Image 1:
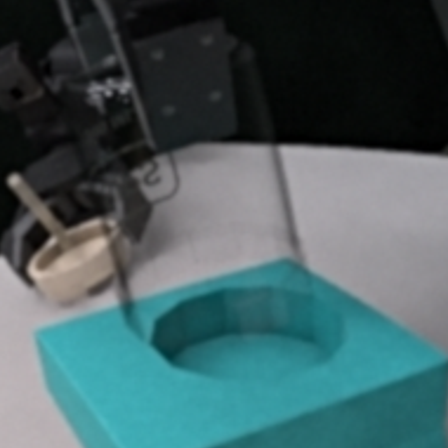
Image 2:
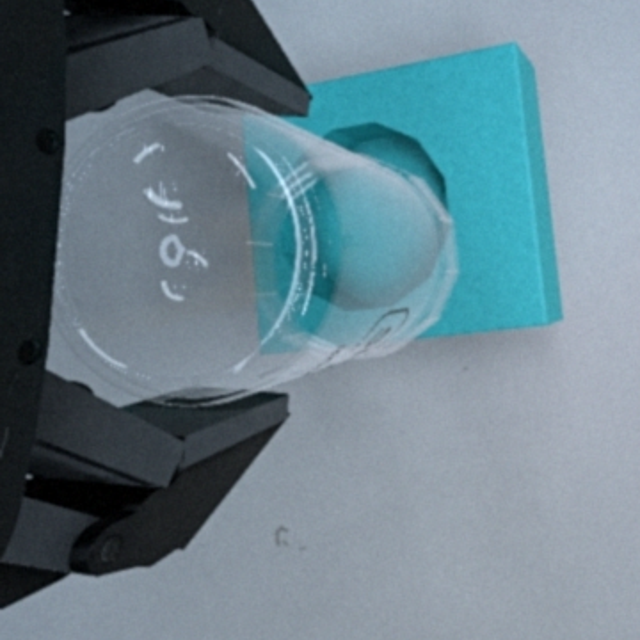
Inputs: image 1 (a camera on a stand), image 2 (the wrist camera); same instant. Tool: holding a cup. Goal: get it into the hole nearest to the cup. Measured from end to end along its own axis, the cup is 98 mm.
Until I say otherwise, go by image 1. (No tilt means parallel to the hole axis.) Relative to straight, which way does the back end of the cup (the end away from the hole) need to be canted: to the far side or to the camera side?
Far side
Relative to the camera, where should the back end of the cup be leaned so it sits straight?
Away from the camera
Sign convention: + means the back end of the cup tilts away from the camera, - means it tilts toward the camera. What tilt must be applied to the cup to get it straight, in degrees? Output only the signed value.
+2.4
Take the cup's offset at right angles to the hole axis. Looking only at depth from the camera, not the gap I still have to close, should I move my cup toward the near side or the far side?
Toward the near side.
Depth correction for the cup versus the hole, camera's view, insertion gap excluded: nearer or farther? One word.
nearer
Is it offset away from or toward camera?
Away
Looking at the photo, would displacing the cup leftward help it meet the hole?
No
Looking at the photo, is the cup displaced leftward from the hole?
Yes
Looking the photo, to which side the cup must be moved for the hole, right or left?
Right
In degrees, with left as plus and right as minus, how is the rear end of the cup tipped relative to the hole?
+7.3°
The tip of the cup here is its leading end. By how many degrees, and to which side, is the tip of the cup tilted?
7.3° to the right
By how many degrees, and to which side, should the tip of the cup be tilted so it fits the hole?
7.3° to the left
